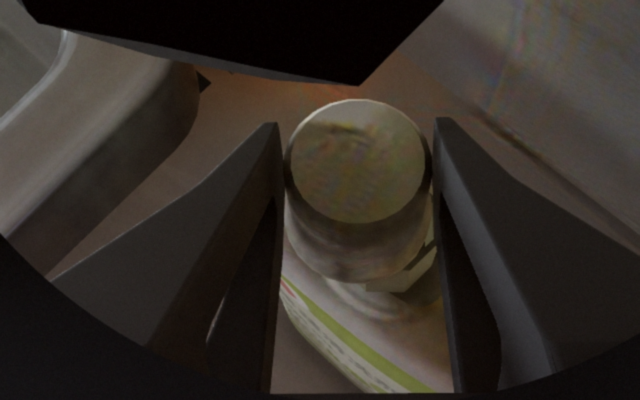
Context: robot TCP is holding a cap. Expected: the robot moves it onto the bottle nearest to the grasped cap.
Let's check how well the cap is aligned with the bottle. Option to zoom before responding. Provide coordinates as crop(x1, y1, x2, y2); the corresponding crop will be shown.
crop(190, 10, 510, 330)
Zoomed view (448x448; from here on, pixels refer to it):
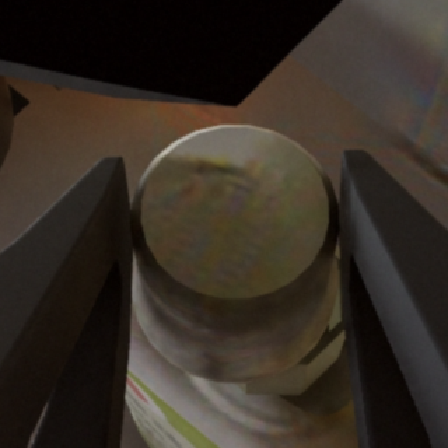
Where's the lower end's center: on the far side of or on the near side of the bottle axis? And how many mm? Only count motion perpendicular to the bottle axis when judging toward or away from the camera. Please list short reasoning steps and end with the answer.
Lower end at [233, 284], bottle at [277, 294]
Gap along the axis ≈ 12.7 mm
Pushed straight on, it lands at [233, 310]
Its miss has a component of 18.3 px to the near side
Scale that way ≈ 5.99 px/mm
Offset = 18.3 / 5.99 = 3.1 mm
Final answer: near side, 3.1 mm
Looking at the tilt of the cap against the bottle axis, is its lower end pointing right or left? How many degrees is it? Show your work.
Lower end at [233, 284]
20 mm back along its center line: [234, 230]
If it were straight, that would be at [232, 232]
The difference has a component of 1.5 px right
At about 7.84 px/mm, that's 1.5 / 7.84 = 0.2 mm
Its back end leans asin(0.2 / 20) = 1° that way, so its lower end points left
Final answer: left, 1 degree
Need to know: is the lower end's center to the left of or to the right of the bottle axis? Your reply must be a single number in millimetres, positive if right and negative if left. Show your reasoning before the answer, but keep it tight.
Lower end at [233, 284], bottle at [277, 294]
Gap along the axis ≈ 12.7 mm
Pushed straight on, it lands at [233, 310]
Its miss has a component of 42.9 px left
Scale that way ≈ 6.32 px/mm
Offset = 42.9 / 6.32 = 6.8 mm
Final answer: -6.8
